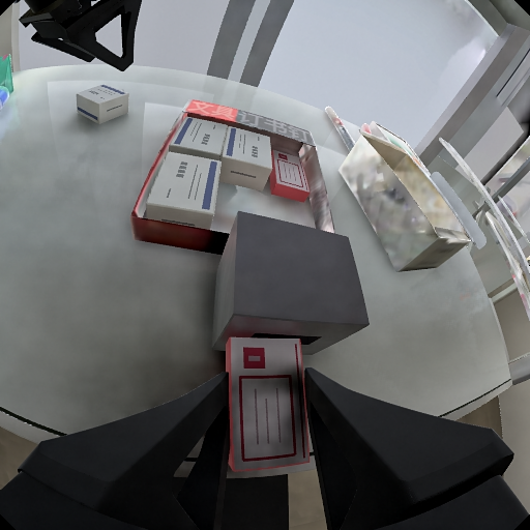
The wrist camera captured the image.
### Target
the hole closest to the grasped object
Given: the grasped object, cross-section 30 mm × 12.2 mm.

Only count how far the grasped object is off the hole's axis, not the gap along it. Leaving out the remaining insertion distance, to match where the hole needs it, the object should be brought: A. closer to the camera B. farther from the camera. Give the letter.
B

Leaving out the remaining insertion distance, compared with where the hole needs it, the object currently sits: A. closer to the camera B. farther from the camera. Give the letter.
A

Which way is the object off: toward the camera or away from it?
Toward the camera, 3.9 mm.

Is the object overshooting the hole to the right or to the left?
left

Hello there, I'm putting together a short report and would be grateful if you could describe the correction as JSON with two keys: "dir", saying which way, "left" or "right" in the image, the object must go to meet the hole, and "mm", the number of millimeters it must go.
{"dir": "right", "mm": 9.7}

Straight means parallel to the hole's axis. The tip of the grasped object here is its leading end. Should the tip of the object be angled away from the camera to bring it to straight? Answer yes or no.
yes

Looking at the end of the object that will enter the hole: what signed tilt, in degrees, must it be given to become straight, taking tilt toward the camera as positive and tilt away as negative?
-2°

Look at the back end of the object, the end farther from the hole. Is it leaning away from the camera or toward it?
Away
